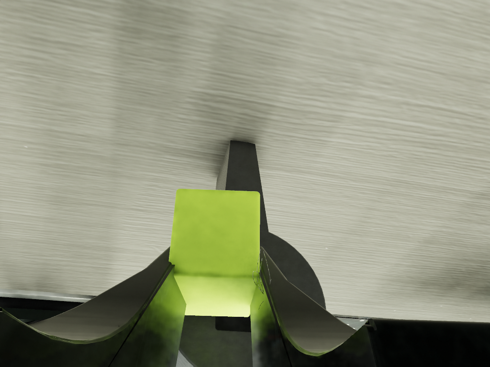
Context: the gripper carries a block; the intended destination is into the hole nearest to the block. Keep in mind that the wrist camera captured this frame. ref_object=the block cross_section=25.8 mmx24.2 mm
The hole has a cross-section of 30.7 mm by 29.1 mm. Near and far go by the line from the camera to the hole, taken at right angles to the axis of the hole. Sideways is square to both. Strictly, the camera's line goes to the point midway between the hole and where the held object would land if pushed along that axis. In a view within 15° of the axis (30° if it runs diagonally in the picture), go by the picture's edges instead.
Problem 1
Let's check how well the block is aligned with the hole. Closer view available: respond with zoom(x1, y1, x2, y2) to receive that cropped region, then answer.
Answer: zoom(40, 67, 340, 367)
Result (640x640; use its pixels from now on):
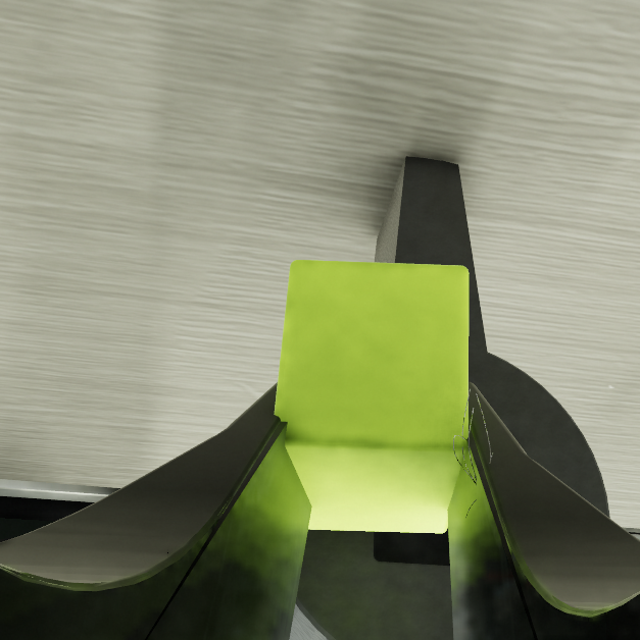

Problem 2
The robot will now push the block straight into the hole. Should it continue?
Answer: No. Tilt the block's tail end 7 degrees right and 14 degrees away from the camera, pivoting on its leading end. Shift the block 13.7 mm right and 15.6 mm away from the camera. Then guide it straight in.

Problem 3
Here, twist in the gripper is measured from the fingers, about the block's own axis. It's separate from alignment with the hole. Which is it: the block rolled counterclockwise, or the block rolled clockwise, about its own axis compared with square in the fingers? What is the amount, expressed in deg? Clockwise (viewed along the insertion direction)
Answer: 0 degrees

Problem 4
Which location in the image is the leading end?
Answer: (379, 457)

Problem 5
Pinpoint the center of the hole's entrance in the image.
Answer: (442, 491)

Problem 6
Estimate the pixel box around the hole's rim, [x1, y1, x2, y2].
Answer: [373, 418, 514, 569]

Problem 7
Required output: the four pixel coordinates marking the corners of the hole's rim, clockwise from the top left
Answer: (375, 418), (503, 431), (514, 569), (373, 561)

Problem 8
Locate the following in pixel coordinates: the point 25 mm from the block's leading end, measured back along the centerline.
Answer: (377, 412)

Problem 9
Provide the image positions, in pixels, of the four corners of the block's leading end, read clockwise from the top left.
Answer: (316, 385), (449, 390), (447, 534), (304, 530)

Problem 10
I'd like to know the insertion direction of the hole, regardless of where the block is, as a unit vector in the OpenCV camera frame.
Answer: [-0.26, 0.59, 0.77]

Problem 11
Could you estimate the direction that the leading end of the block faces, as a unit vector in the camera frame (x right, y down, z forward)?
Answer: [-0.04, 0.48, 0.88]

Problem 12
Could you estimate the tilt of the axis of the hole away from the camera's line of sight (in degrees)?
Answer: 27

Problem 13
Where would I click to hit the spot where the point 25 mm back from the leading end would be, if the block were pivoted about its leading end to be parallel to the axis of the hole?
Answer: (413, 391)

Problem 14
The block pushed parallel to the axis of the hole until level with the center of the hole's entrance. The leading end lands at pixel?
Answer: (349, 517)

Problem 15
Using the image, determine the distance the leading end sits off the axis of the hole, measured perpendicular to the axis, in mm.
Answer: 20.7
